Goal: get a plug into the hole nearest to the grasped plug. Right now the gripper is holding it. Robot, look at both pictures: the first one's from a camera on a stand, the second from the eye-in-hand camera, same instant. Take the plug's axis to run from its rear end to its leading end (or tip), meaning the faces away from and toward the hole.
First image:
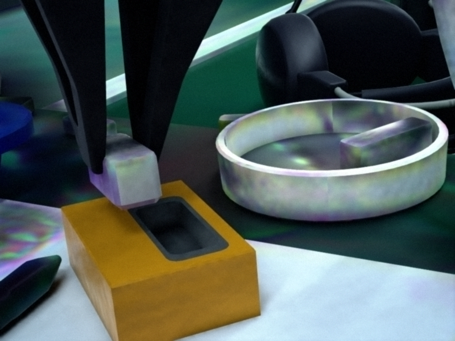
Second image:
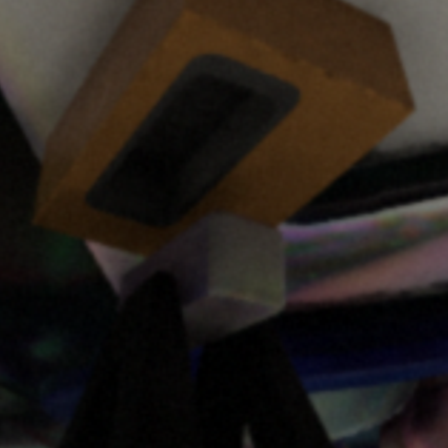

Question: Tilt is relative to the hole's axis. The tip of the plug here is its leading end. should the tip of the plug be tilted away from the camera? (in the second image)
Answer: yes

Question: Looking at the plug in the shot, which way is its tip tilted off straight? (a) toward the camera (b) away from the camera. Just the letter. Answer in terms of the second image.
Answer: a

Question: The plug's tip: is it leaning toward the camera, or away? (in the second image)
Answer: toward

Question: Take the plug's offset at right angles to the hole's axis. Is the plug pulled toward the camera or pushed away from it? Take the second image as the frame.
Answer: pushed

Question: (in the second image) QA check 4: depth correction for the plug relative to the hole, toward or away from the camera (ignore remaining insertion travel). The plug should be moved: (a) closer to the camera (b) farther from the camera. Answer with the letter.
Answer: a

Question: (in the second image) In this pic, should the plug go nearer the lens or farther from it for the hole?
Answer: Nearer

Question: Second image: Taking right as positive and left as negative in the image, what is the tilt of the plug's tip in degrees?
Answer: 3.2°

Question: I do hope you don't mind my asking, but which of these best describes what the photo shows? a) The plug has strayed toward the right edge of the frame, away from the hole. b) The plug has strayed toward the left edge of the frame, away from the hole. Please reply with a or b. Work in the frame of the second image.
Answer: a
